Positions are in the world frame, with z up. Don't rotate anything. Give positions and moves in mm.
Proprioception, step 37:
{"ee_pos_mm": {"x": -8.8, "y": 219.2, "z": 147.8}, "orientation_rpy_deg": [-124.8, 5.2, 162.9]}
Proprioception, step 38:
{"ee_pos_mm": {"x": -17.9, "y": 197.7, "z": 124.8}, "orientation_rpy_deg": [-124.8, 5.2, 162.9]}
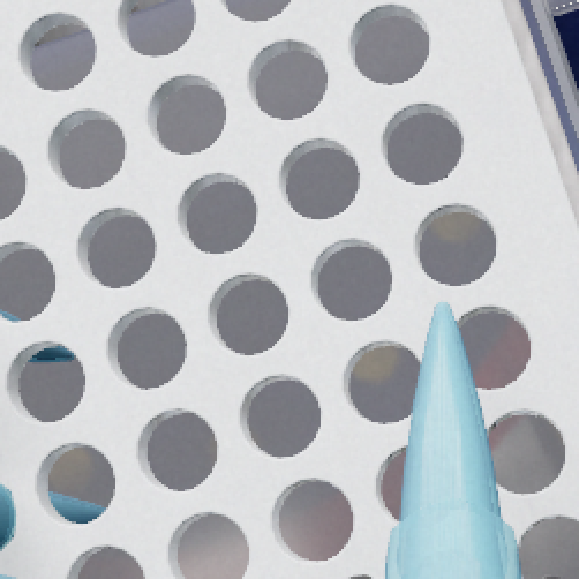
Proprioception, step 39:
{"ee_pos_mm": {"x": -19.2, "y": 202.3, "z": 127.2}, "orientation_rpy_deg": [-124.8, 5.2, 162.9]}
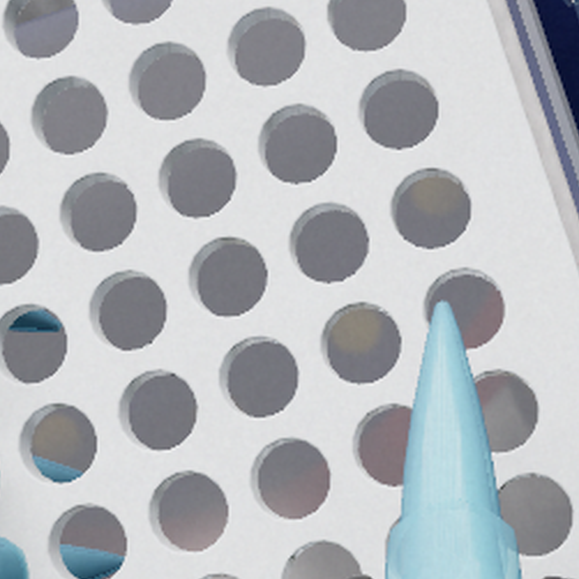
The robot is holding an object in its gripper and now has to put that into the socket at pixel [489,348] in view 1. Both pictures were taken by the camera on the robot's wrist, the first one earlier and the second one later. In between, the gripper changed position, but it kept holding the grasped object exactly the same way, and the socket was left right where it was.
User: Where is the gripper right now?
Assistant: {"x": -19.2, "y": 202.3, "z": 127.2}
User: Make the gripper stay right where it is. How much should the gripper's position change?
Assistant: {"x": 0.0, "y": 0.0, "z": 0.0}
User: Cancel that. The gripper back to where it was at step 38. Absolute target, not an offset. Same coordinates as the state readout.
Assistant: {"x": -17.9, "y": 197.7, "z": 124.8}
